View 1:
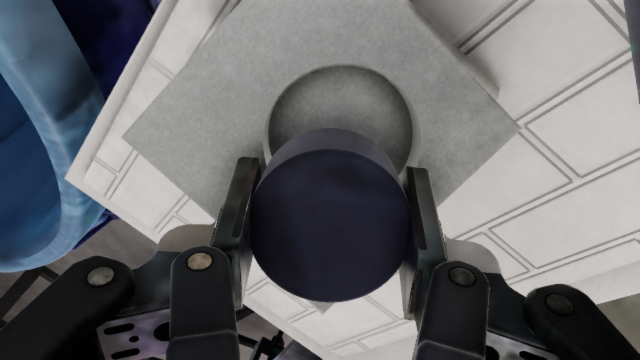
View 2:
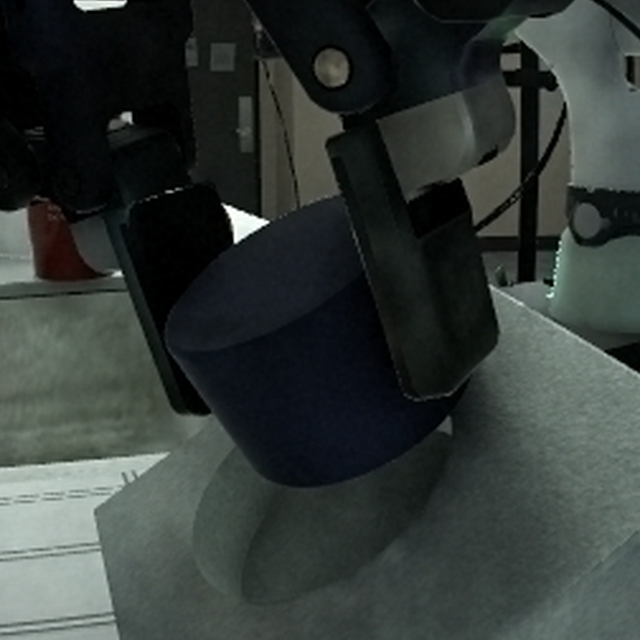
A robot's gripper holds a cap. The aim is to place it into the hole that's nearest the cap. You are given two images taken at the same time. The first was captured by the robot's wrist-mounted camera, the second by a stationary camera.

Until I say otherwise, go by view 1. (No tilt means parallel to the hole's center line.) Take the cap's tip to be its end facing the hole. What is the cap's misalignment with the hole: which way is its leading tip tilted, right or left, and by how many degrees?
Right, 2 degrees
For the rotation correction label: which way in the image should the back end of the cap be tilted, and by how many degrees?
Right, 2°
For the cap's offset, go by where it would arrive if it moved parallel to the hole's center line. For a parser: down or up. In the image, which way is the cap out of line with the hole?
down
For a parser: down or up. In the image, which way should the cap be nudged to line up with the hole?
up
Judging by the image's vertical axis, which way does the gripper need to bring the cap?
Up
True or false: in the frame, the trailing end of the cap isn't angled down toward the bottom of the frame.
False
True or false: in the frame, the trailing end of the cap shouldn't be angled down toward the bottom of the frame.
True
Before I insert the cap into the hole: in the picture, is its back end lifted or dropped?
Dropped
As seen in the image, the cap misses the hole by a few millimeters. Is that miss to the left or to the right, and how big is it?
To the left, 3.5 mm
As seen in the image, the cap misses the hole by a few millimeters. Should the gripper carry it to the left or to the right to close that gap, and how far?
To the right, 3.5 mm
